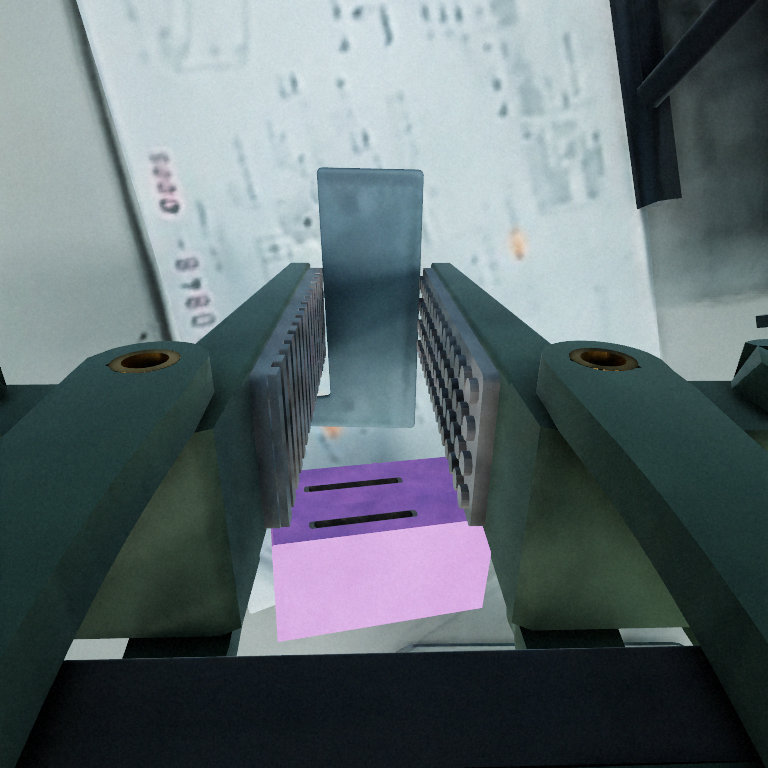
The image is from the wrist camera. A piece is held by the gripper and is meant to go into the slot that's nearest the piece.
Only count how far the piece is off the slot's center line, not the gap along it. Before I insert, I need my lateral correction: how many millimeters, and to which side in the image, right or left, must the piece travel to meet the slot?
2 mm, right

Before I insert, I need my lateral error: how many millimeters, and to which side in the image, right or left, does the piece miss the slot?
2 mm, left

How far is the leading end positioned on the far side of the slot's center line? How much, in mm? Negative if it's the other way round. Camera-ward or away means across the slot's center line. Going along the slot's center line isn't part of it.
-2

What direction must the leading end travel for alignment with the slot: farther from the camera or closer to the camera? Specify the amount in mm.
2 mm farther

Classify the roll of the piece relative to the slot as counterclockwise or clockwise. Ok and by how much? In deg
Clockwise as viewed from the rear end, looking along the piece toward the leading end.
12° clockwise

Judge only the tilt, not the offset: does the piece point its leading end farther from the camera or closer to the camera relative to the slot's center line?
Farther

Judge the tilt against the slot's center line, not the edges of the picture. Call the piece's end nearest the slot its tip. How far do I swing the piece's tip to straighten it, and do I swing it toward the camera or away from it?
3°, toward the camera
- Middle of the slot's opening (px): (364, 519)
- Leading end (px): (361, 426)
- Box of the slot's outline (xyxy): [313, 510, 413, 528]
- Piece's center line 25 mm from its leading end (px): (364, 341)
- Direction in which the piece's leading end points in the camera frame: [-0.04, 0.89, 0.46]
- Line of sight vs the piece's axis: 58°
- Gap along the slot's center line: 33 mm
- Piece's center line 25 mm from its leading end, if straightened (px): (363, 340)
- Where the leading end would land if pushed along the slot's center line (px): (359, 522)
